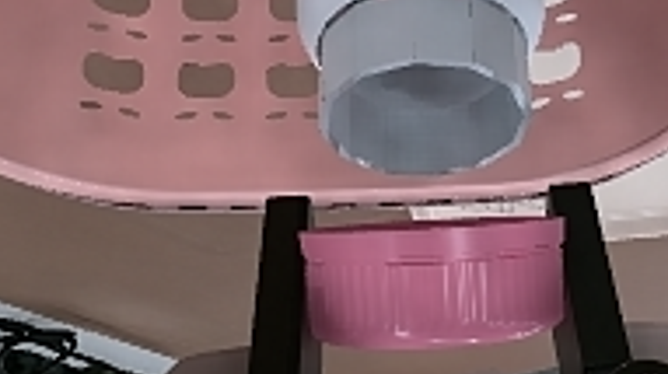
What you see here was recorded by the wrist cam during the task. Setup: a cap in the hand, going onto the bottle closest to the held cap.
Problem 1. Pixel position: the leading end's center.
[432, 223]
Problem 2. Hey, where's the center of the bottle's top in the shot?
[426, 123]
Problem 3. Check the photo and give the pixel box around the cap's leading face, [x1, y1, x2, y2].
[299, 215, 562, 233]
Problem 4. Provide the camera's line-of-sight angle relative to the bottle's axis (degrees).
57°
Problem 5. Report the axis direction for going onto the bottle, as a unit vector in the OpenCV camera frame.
[-0.07, -0.89, 0.44]
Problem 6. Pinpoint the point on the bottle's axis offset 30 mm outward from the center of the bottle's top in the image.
[434, 295]
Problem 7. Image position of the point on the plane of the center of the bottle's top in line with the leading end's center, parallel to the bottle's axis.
[427, 123]
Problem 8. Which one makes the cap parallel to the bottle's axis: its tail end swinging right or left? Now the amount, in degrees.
left, 1°
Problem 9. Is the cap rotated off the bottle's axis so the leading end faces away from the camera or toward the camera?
toward
